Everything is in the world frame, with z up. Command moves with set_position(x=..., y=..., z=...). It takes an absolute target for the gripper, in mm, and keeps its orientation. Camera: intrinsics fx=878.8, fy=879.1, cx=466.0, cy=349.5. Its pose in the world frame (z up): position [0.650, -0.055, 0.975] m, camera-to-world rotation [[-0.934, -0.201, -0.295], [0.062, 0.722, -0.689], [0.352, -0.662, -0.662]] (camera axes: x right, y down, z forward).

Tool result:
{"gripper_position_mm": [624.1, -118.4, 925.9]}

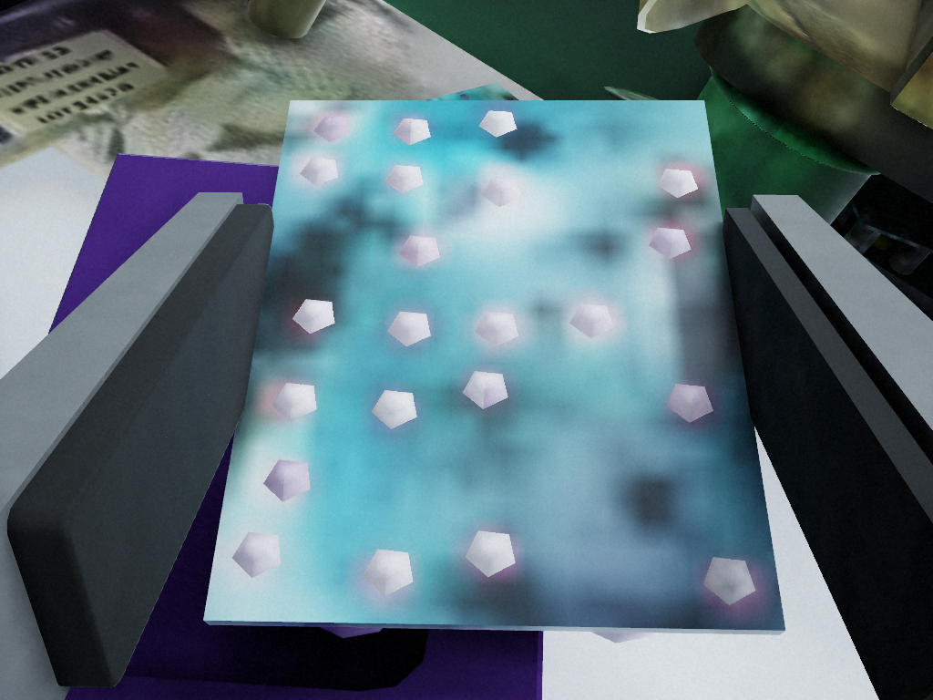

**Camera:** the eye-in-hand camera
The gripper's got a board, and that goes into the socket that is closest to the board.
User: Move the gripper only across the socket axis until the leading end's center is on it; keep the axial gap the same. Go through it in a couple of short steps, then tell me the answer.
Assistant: Now at [624.1, -118.4, 925.9]
Move by [21.4, 0.4, -7.5]
x: 624.1 + 21.4 = 645.5
y: -118.4 + 0.4 = -118.0
z: 925.9 - 7.5 = 918.4
Answer: set_position(x=645.5, y=-118.0, z=918.4)
